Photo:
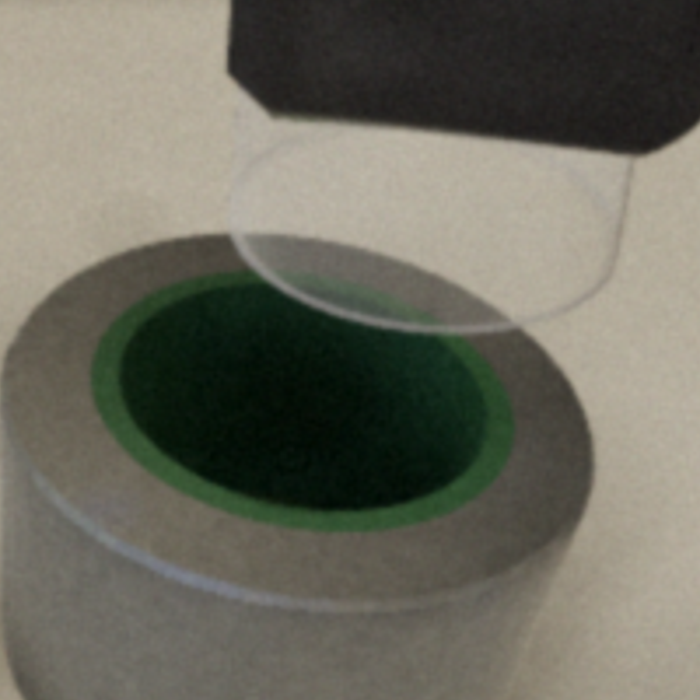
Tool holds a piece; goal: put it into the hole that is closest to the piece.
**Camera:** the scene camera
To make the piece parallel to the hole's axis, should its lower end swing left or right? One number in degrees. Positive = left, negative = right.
7
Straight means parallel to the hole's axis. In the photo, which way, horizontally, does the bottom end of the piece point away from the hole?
Right
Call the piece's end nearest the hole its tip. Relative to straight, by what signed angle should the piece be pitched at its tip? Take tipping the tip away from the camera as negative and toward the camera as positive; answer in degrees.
+4°
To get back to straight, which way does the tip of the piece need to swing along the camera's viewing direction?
Toward the camera
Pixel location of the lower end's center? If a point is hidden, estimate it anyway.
(425, 217)
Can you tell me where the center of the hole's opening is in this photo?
(306, 384)
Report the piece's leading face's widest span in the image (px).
392 px
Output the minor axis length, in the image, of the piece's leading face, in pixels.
204 px
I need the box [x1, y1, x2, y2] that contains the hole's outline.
[119, 283, 488, 511]
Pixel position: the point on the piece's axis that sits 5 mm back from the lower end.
(434, 147)
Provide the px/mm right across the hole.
14.7
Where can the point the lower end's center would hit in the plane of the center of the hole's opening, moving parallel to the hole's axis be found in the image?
(376, 400)
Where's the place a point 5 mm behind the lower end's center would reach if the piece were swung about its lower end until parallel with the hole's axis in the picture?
(444, 146)
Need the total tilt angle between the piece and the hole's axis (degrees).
8 degrees
